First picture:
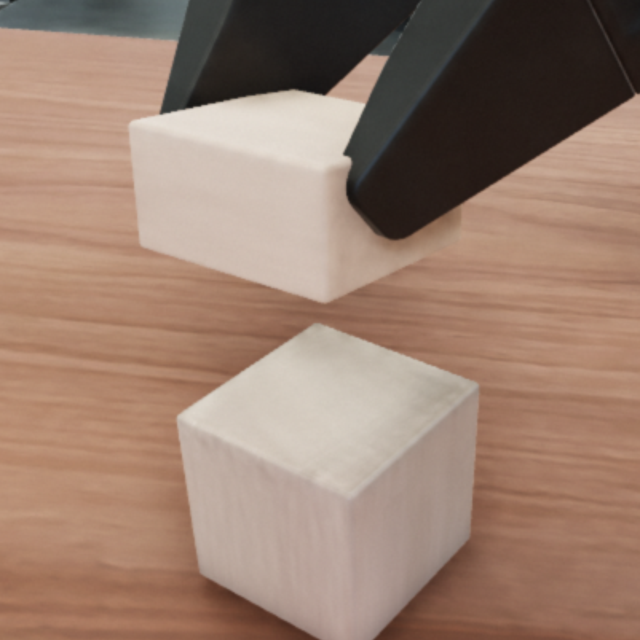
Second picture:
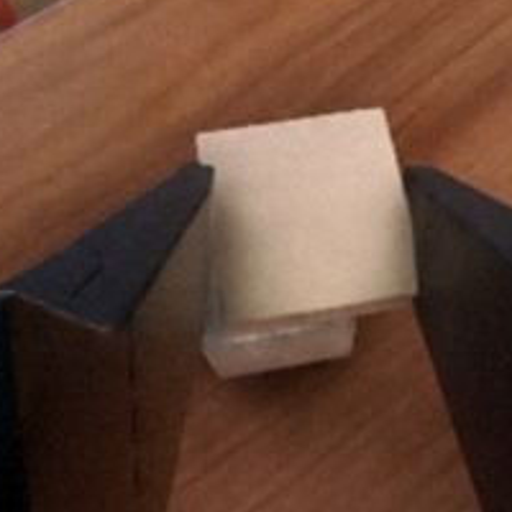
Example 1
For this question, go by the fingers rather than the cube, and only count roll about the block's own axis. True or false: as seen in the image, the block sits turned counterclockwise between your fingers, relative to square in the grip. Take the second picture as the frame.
True
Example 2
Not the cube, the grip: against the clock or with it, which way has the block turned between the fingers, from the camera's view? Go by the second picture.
against
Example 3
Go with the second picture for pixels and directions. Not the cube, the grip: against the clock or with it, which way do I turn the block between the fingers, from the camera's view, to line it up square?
with
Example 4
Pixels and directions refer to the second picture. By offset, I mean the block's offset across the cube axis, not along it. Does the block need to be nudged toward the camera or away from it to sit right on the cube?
Away from it
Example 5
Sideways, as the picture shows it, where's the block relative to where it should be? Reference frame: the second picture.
Too far right
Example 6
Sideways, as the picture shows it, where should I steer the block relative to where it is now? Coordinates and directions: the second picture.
Further left
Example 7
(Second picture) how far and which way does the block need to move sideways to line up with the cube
6 mm left
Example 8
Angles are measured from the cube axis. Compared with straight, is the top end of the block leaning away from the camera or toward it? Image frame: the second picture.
Toward
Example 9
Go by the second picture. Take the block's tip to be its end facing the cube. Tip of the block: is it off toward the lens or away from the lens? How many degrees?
Away from the lens, 7°
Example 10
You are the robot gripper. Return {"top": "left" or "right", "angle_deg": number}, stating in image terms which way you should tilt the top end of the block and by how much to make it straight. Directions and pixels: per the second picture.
{"top": "left", "angle_deg": 4}
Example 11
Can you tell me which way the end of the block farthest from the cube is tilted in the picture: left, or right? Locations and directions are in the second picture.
Right
